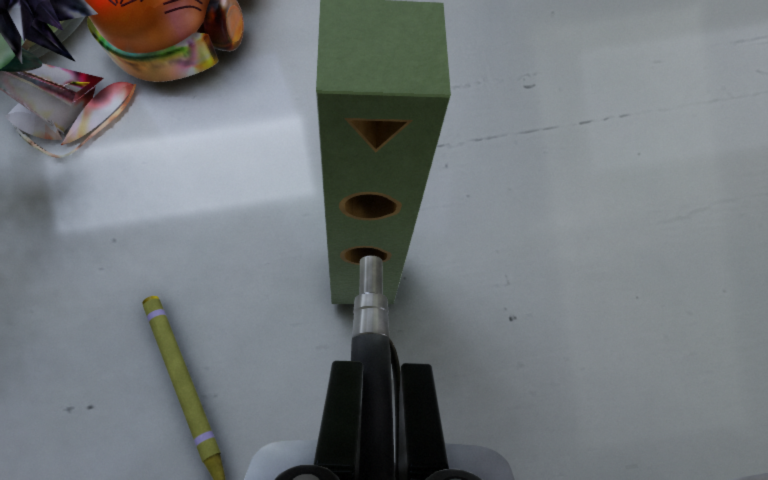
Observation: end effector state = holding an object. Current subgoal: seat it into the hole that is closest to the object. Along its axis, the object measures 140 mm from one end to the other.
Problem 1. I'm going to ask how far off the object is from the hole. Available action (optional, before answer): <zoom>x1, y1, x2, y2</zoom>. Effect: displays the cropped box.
<zoom>260, 130, 560, 430</zoom>
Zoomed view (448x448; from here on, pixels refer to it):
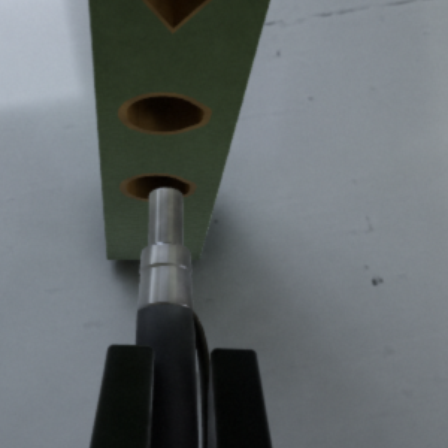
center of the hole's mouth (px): (165, 114)
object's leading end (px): (166, 193)
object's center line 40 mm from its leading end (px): (165, 421)
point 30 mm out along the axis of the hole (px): (165, 255)
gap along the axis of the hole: 21.9 mm
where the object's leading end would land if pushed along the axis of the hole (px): (165, 88)
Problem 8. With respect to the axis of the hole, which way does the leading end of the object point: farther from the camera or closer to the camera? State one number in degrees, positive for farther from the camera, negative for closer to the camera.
3
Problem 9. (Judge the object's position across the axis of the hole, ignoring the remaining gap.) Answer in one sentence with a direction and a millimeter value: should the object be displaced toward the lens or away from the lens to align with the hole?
It should be displaced 10.8 mm away from the lens.
